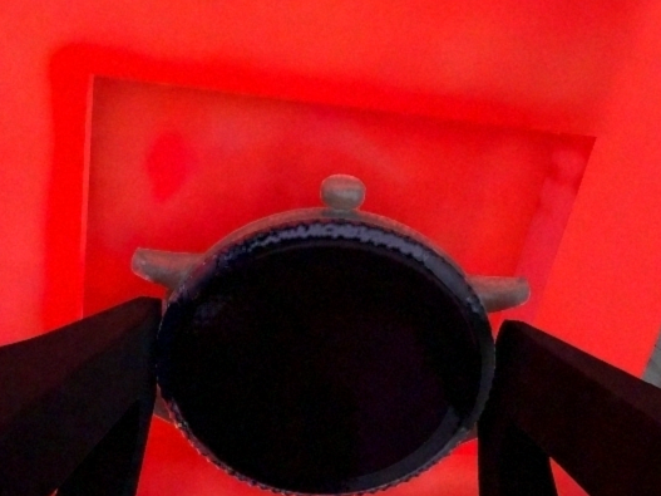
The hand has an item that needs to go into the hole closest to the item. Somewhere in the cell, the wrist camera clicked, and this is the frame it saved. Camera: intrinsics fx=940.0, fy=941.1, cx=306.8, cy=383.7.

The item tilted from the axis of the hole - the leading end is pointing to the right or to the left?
right
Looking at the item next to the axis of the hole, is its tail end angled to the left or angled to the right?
left
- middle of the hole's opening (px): (317, 292)
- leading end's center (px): (324, 334)
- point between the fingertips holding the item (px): (326, 352)
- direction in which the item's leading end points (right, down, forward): [0.01, -0.58, 0.81]
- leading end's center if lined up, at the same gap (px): (328, 335)
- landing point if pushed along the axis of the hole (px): (313, 291)
